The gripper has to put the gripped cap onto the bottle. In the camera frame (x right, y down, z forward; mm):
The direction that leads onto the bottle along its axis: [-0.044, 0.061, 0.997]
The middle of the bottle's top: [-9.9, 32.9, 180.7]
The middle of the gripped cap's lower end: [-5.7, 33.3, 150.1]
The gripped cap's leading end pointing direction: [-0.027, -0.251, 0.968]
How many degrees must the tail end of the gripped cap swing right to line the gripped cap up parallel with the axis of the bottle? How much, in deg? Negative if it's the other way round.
+1
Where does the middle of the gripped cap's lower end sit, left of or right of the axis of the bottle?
Right
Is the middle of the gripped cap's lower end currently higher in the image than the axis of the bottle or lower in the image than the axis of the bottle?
Lower
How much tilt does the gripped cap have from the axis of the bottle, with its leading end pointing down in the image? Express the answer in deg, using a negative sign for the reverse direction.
-18
